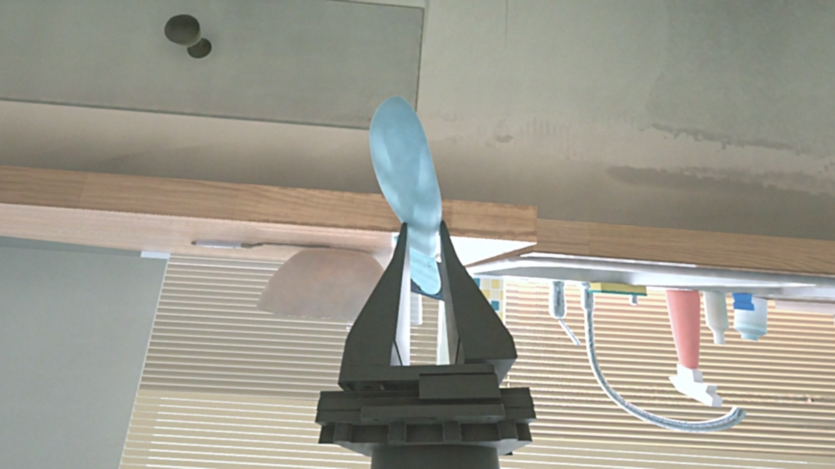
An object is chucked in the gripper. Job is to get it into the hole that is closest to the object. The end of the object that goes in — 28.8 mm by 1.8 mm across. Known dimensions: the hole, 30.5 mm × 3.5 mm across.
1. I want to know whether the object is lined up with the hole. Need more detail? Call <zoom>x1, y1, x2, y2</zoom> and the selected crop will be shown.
<zoom>380, 230, 480, 330</zoom>
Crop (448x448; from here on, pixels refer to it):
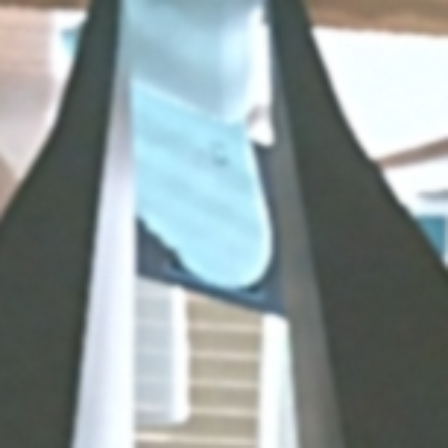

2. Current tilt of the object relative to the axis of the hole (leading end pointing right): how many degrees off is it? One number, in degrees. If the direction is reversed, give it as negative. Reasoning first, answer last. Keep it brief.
Leading end at (214, 280)
50 mm back along its center line: (208, 238)
If it were straight, that would be at (214, 288)
The difference has a component of 5.8 px left
At about 3.99 px/mm, that's 5.8 / 3.99 = 1.5 mm
Its tail end leans asin(1.5 / 50) = 2° that way, so its leading end points right
Answer: +2

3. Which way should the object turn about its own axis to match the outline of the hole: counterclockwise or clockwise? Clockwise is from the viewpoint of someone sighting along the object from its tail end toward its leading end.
counterclockwise

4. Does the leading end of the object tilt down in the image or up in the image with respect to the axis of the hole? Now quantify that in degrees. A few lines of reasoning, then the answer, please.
Leading end at (214, 280)
50 mm back along its center line: (208, 238)
If it were straight, that would be at (214, 288)
The difference has a component of 50.1 px up in the image
At about 4.04 px/mm, that's 50.1 / 4.04 = 12.4 mm
Its tail end leans asin(12.4 / 50) = 14° that way, so its leading end points down in the image
Answer: down, 14°

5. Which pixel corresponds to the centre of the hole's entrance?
(214, 280)

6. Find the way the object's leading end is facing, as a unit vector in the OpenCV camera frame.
[0.07, 0.41, 0.91]

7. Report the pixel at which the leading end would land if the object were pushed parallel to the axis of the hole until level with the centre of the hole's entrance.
(214, 280)
